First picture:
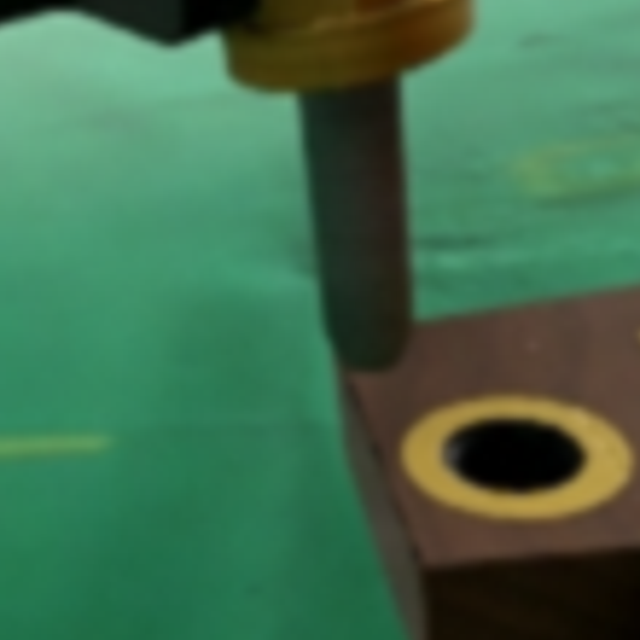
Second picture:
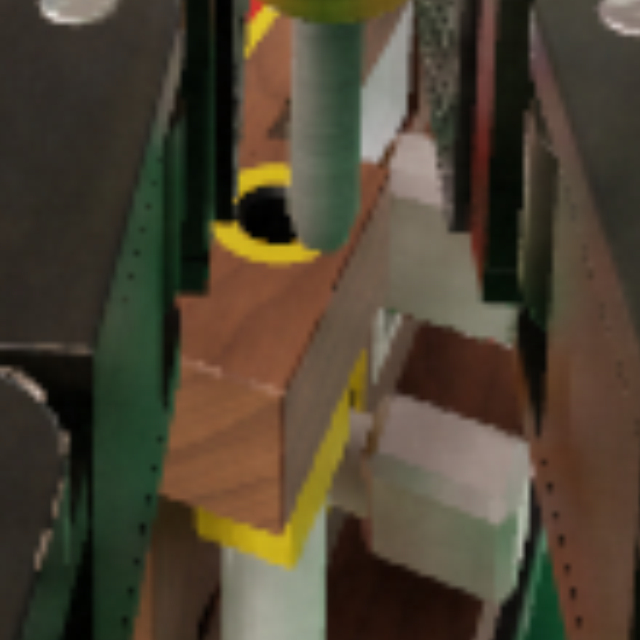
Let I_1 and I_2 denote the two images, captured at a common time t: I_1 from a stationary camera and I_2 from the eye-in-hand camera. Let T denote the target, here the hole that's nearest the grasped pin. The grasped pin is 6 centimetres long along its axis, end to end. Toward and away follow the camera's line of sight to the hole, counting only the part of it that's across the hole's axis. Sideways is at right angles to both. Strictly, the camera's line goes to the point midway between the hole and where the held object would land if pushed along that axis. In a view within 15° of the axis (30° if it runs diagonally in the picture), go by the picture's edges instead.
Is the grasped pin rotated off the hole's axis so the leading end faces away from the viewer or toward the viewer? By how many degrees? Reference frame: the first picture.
Away, 2°
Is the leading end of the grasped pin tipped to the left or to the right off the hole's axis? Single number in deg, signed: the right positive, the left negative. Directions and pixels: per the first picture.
-1
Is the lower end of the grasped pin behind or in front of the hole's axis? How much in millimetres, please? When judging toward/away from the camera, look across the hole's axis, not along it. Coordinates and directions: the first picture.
Behind, 5.5 mm
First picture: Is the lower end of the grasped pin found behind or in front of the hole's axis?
Behind
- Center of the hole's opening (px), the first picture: (510, 453)
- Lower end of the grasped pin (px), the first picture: (371, 359)
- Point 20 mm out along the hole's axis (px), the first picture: (503, 187)
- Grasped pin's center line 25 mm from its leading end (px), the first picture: (343, 33)
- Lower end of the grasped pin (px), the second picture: (322, 239)
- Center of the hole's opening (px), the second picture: (278, 212)
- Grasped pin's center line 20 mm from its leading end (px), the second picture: (328, 24)
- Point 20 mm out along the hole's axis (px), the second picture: (281, 16)
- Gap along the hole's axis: 4.6 mm
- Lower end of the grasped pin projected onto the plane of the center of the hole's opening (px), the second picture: (321, 286)
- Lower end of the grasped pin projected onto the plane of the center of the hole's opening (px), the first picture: (376, 409)
